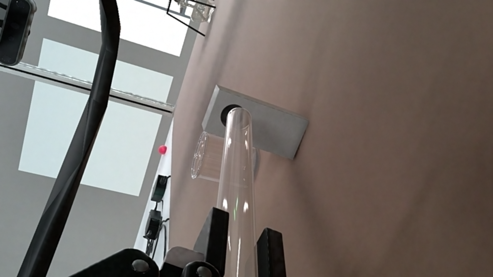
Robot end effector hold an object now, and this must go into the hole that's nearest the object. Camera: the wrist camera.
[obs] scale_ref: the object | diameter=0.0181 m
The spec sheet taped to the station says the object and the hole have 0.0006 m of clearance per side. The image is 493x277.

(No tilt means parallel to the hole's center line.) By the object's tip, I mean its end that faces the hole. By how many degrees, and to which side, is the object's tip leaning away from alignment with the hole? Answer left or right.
10 degrees, right

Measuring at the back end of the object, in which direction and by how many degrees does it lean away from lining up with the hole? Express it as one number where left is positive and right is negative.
+10°

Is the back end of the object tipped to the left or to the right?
left

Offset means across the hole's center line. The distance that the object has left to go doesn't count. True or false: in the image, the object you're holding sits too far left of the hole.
False

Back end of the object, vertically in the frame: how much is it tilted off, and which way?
5°, down

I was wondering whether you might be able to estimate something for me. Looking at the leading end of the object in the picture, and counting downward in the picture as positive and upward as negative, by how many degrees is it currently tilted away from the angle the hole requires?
-5°
